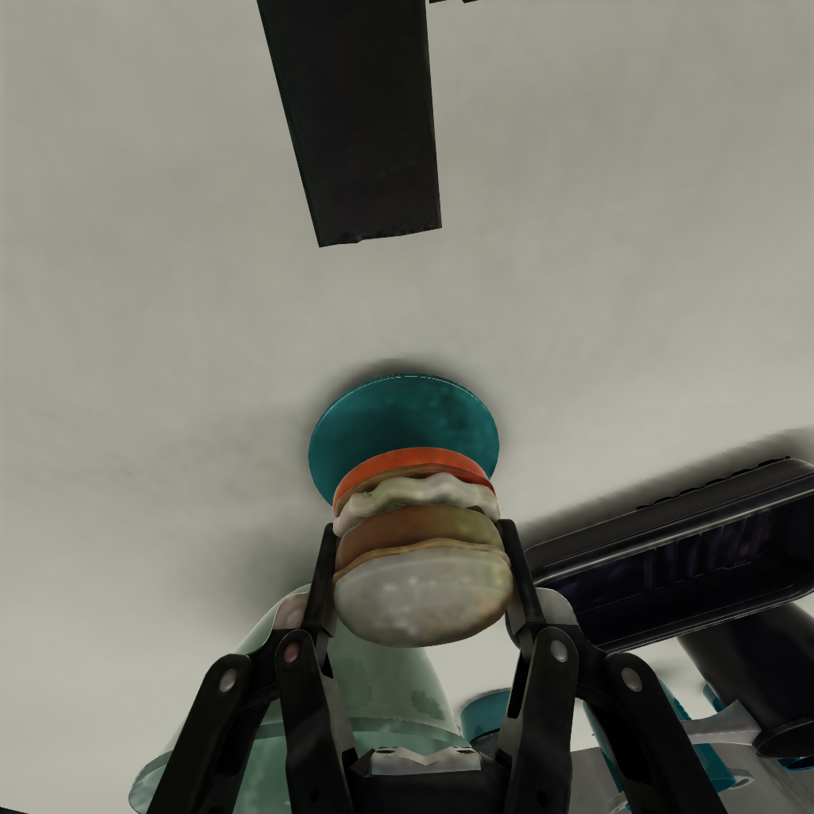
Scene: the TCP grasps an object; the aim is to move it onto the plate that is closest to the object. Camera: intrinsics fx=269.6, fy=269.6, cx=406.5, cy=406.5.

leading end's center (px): [411, 492]
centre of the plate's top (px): [406, 463]
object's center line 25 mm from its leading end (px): [417, 542]
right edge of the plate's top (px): [500, 451]
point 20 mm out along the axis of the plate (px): [409, 490]
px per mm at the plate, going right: 1.9
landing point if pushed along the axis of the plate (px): [409, 477]
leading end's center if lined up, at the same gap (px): [408, 478]
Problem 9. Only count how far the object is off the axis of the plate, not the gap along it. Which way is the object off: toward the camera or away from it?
Away from the camera, 10 mm.
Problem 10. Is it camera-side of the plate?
No.
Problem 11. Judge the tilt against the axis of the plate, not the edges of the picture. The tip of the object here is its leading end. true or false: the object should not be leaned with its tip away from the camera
false
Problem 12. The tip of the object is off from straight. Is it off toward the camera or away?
toward
